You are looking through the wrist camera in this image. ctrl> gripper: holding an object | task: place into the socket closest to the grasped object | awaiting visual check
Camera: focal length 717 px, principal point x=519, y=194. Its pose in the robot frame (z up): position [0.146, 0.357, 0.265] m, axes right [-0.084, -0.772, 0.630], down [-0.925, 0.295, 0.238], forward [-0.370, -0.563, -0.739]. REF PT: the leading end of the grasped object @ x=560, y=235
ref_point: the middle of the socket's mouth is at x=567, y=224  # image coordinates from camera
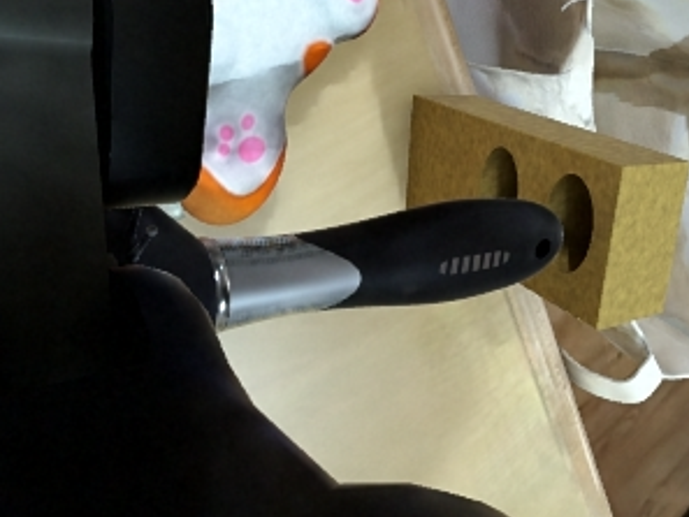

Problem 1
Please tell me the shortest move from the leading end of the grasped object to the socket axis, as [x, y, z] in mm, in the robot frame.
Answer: [2.2, -0.5, -3.2]
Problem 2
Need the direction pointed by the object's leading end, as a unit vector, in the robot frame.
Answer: [-0.23, -0.97, -0.03]
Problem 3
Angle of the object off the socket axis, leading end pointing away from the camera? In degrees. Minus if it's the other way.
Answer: 2
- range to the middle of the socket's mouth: 23.8 cm
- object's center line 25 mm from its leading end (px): x=500, y=245
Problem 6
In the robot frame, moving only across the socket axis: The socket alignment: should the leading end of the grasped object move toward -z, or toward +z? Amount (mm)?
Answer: 3.2 mm -z
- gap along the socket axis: 6.1 mm
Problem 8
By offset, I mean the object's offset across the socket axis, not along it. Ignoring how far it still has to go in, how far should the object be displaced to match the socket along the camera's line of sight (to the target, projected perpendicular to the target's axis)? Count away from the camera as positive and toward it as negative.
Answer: +2.1 mm
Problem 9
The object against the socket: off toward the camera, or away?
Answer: toward the camera
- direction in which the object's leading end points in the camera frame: [0.75, -0.08, 0.65]
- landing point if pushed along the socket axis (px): x=573, y=233
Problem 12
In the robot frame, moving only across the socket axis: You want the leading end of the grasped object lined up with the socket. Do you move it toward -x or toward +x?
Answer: +x
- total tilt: 2 degrees
